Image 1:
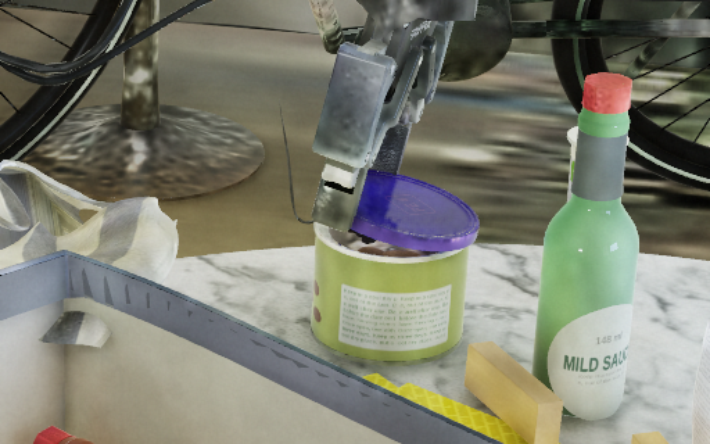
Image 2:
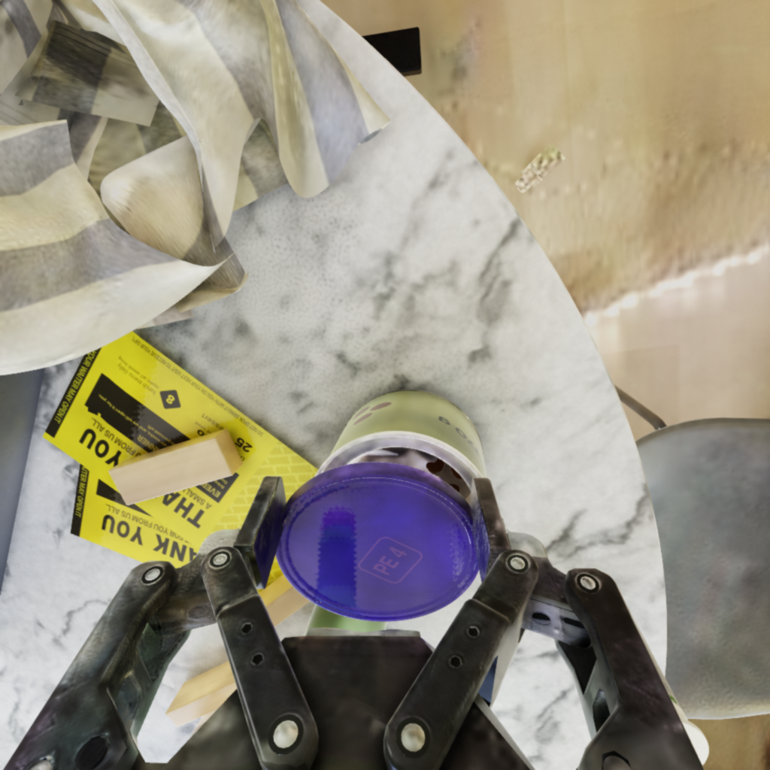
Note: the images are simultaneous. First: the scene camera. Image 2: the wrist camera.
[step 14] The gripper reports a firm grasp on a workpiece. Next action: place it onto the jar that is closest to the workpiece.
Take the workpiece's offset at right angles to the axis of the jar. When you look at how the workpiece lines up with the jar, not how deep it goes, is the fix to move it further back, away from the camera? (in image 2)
No

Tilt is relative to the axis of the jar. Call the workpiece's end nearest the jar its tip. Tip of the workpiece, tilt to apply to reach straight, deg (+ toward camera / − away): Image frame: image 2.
-10°

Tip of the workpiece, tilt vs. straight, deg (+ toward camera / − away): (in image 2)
10°

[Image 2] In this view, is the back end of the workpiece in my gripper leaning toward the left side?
No

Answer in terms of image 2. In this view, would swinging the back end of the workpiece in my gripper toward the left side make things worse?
No

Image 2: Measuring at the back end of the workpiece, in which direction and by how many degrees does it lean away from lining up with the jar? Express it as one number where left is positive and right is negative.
-7°

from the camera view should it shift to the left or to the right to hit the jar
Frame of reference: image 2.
to the right

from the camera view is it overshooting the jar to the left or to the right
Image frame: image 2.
to the left
